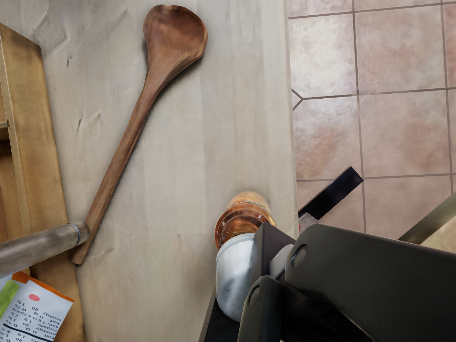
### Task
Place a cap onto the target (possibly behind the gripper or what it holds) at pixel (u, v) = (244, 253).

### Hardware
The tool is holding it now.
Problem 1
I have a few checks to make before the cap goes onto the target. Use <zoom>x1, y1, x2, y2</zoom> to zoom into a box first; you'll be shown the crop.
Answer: <zoom>160, 190, 310, 340</zoom>
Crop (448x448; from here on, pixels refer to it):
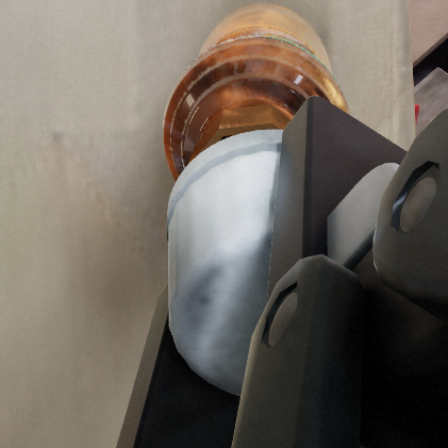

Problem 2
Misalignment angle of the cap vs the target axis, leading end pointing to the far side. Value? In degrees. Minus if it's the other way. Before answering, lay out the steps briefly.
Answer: If it were straight, the cap would be seen about 19° from end-on
It's seen about 40° from end-on
Its back end leans 40 - 19 = 21° to the far side, so its leading end points to the near side
=> -21

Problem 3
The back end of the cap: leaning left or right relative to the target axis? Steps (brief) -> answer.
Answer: Leading end at (269, 214)
10 mm back along its center line: (275, 265)
If it were straight, that would be at (269, 240)
The difference has a component of 6.0 px right
At about 7.54 px/mm, that's 6.0 / 7.54 = 0.8 mm
Its back end leans asin(0.8 / 10) = 5° that way, so its leading end points left
=> Right

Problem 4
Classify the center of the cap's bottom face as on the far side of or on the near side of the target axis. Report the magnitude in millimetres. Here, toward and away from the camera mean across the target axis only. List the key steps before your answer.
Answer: Leading end at (269, 214), target at (252, 189)
Gap along the axis ≈ 23.7 mm
Pushed straight on, it lands at (268, 168)
Its miss has a component of 22.2 px to the near side
Scale that way ≈ 5.7 px/mm
Offset = 22.2 / 5.7 = 3.9 mm
=> Near side, 3.9 mm

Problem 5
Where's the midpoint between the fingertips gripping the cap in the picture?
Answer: (294, 233)

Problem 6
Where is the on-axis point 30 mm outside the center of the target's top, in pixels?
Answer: (249, 257)

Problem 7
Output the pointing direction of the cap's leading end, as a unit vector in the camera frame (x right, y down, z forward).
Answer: [0.00, -0.36, 0.93]

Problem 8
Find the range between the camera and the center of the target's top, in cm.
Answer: 14.6 cm
